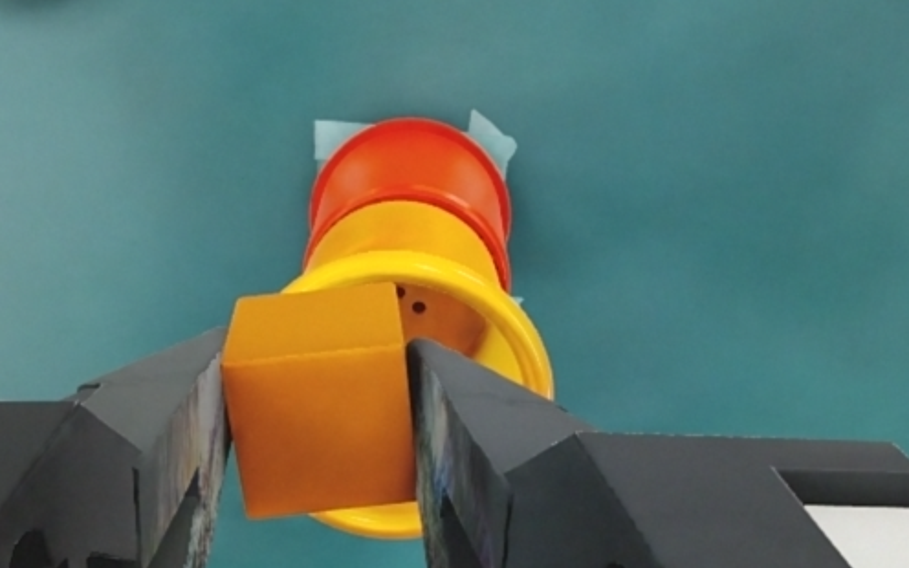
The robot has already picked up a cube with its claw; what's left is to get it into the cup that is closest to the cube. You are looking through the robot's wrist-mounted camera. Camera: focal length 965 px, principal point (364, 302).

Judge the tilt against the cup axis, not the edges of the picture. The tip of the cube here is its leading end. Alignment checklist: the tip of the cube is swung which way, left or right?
left
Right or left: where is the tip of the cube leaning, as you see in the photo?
left
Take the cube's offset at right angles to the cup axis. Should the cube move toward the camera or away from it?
away
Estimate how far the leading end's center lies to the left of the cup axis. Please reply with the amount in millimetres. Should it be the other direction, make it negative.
12.7
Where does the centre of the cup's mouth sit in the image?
(392, 409)
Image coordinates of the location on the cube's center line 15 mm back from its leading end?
(323, 403)
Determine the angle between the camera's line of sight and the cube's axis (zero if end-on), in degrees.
25
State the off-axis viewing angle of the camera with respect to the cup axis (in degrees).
27
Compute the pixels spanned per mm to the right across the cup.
5.3
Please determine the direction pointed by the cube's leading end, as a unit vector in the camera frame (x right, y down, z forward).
[-0.02, -0.36, 0.93]
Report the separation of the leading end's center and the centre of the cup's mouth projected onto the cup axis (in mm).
21.4
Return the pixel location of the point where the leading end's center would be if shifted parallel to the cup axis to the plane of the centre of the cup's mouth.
(336, 311)
